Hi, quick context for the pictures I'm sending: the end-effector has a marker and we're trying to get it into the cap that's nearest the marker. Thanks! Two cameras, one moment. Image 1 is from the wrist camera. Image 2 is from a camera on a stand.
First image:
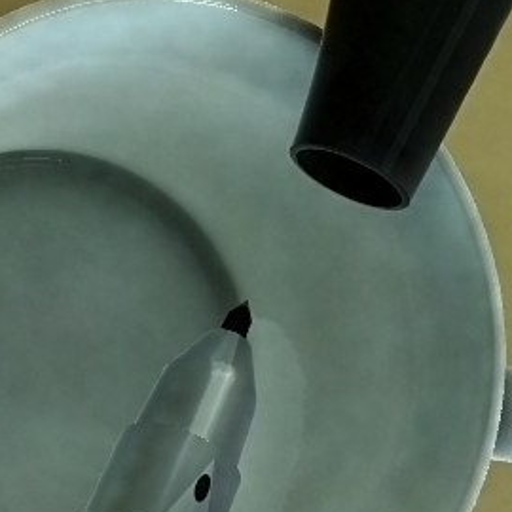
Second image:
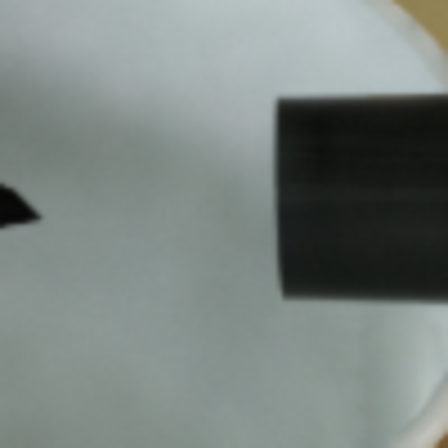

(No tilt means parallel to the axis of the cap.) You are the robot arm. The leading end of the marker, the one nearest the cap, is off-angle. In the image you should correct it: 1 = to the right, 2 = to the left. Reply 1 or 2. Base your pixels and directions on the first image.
1
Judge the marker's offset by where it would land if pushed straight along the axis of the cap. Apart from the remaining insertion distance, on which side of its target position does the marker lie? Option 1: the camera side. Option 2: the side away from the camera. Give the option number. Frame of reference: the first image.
2
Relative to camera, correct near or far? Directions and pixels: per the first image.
Near
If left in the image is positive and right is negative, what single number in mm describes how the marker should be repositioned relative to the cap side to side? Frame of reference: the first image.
-4.5 mm
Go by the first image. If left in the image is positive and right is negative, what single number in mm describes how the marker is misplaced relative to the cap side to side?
+4.5 mm
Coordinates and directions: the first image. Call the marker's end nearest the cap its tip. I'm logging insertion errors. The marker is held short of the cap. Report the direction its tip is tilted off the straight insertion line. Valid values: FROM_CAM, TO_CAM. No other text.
FROM_CAM
